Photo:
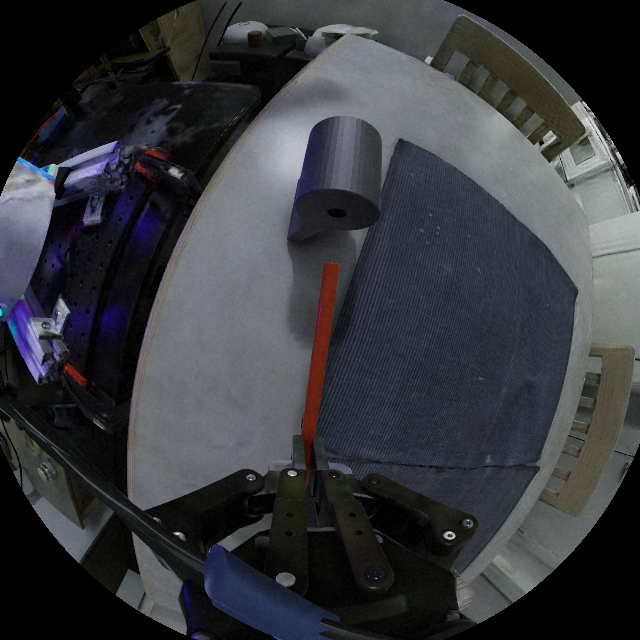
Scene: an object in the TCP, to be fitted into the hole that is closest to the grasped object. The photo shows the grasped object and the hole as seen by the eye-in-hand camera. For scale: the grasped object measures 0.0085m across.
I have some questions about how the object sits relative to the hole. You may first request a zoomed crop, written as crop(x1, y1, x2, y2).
crop(240, 170, 400, 330)
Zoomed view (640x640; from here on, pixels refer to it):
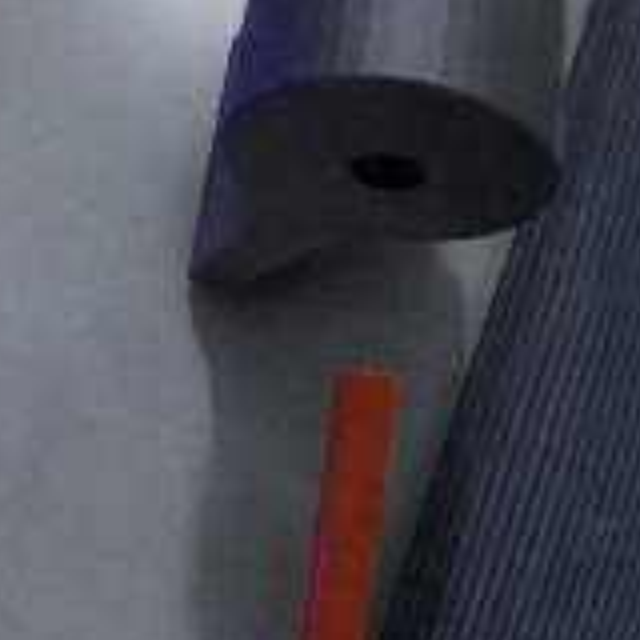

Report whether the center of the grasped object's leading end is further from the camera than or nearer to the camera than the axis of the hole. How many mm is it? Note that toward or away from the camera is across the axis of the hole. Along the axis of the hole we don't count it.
2.5 mm nearer

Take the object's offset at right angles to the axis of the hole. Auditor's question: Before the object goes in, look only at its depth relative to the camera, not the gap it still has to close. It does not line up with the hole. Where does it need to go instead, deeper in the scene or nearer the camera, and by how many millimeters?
Deeper in the scene, 2.5 mm

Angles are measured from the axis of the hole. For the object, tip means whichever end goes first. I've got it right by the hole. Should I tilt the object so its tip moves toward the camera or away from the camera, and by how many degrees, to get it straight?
Tip away from the camera, 9°
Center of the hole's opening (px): x=388, y=172
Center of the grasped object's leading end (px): x=367, y=373
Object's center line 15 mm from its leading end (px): x=351, y=486
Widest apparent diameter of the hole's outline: 78 px
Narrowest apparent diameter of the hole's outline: 36 px
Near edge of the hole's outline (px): x=390, y=154
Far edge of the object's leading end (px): x=366, y=377
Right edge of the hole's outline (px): x=427, y=177
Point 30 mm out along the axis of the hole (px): x=364, y=368
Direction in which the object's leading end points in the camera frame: [0.13, -0.98, -0.12]
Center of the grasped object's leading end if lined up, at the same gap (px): x=363, y=378
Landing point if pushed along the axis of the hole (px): x=392, y=165
